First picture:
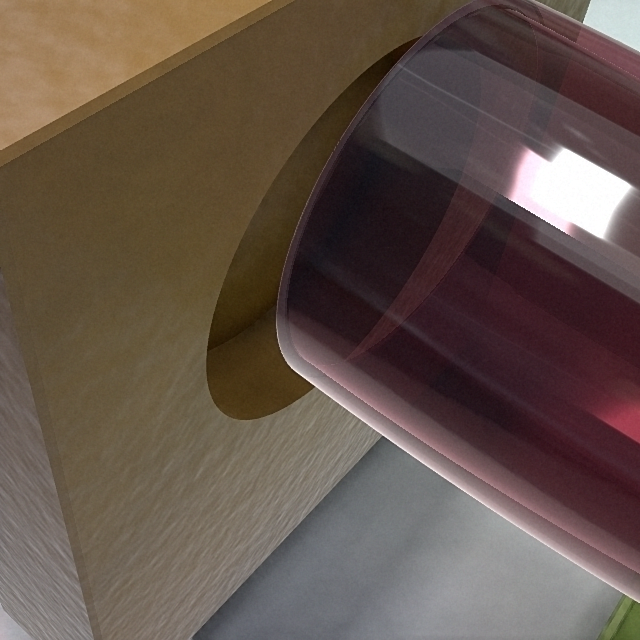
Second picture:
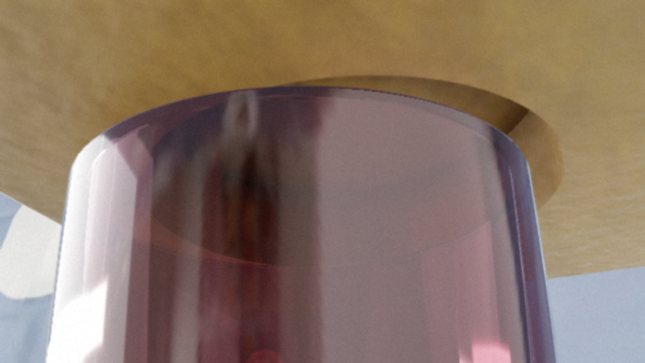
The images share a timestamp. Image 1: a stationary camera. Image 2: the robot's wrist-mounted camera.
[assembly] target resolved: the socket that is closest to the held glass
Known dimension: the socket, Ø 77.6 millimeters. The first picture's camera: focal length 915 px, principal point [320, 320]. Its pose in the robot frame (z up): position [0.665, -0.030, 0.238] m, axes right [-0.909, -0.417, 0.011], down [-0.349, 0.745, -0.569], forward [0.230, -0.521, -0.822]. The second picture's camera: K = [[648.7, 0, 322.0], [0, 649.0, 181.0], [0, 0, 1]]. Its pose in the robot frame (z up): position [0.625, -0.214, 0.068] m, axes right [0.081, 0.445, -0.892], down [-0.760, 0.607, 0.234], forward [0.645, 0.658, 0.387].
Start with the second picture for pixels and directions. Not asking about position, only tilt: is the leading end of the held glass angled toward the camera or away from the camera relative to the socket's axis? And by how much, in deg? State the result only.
2.8° toward
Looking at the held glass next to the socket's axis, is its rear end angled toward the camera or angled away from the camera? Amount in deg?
2.8° away
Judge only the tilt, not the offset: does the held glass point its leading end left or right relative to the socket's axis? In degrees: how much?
0.6° right
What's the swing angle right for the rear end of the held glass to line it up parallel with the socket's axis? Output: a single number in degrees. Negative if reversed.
0.6
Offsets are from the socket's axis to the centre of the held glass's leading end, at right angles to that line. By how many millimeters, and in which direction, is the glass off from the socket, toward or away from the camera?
9.0 mm toward the camera
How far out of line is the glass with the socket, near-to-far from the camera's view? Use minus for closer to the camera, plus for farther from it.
-9.0 mm
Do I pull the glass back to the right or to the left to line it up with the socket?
right
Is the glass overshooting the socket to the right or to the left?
left
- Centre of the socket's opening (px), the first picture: [356, 240]
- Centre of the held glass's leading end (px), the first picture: [420, 199]
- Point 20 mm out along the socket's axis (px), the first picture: [447, 297]
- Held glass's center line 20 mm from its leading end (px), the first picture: [513, 256]
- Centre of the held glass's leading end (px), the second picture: [302, 205]
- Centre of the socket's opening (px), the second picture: [351, 199]
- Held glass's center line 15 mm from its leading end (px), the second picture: [303, 289]
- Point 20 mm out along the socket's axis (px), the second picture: [357, 301]
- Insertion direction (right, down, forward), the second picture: [-0.03, -0.89, 0.46]
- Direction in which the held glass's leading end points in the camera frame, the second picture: [-0.02, -0.91, 0.41]
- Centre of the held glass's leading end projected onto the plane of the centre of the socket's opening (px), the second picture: [301, 179]
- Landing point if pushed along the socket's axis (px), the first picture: [397, 186]
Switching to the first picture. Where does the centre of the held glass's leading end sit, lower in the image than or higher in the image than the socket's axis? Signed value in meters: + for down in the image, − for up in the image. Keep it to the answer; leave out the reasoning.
-0.0121
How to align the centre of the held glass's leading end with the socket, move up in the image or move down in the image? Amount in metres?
0.0121 m down
